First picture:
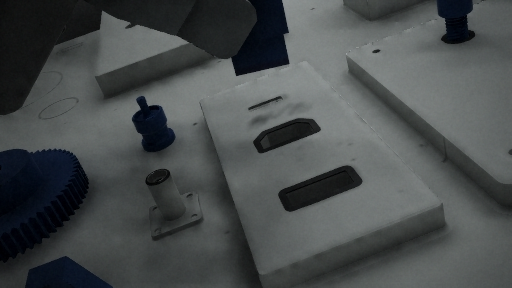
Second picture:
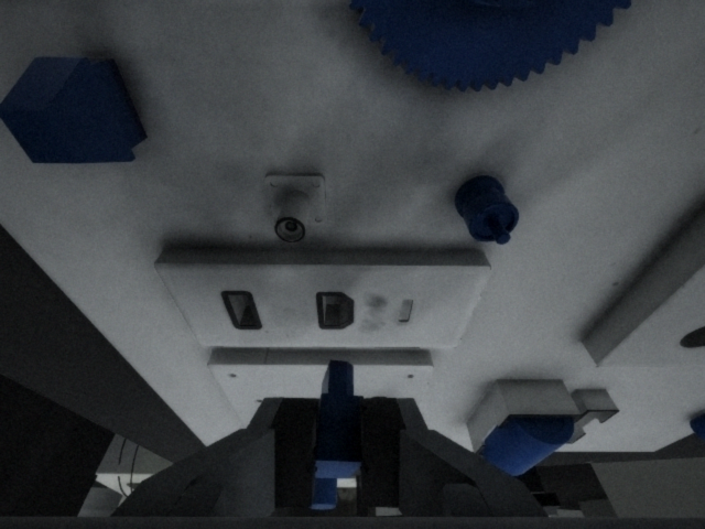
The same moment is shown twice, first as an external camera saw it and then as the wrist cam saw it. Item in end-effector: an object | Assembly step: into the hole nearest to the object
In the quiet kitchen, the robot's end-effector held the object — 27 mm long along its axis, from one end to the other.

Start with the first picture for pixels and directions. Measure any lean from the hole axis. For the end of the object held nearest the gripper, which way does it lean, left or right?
right

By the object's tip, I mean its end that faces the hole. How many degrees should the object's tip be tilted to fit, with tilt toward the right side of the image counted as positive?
3°

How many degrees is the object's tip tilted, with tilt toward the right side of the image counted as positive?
-3°

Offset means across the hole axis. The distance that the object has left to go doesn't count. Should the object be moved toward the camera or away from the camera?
toward the camera
